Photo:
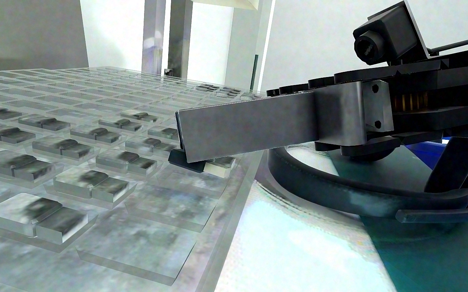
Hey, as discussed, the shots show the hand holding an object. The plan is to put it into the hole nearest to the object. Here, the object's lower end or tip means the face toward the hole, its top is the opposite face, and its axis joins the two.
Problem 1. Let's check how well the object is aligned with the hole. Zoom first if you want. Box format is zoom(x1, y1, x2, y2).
zoom(120, 100, 260, 240)
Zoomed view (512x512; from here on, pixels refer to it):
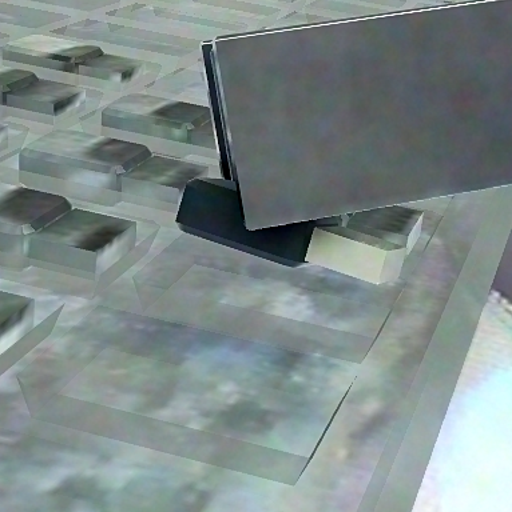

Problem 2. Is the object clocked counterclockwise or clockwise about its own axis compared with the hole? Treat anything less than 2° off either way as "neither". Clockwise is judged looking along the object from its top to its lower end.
clockwise

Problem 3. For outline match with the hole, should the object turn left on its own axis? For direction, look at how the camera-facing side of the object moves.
no

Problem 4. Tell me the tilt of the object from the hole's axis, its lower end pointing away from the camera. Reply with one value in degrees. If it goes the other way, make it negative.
-17

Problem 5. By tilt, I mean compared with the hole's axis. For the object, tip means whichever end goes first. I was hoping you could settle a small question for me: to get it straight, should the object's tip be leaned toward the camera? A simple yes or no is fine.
No

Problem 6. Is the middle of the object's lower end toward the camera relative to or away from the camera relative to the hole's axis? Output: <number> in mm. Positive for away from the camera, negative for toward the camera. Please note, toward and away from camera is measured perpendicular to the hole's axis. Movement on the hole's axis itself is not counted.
-4.0

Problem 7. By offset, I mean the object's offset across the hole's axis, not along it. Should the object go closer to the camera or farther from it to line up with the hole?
Farther

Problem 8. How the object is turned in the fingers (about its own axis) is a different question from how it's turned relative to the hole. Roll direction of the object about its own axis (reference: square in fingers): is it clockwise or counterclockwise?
clockwise

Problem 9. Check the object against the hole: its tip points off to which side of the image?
Left

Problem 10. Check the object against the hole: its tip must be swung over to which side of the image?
Right

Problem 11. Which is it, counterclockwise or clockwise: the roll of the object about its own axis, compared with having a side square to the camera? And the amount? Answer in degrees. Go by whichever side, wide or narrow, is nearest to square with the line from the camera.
clockwise, 18°

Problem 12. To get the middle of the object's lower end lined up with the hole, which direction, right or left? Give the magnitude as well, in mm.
left, 1.0 mm

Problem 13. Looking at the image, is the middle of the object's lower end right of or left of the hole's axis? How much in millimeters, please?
right, 1.0 mm

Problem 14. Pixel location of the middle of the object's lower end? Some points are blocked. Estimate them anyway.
(284,257)

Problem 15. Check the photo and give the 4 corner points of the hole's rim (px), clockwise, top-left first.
(127,280), (188,228), (409,277), (376,338)

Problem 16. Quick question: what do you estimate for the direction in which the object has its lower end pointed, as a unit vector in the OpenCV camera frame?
[-0.29, 0.96, 0.02]

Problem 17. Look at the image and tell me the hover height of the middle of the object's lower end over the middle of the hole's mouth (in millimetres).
5.3 mm

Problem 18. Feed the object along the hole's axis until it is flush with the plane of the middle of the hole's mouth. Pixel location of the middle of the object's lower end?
(281,293)

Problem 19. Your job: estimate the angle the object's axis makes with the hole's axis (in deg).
20°
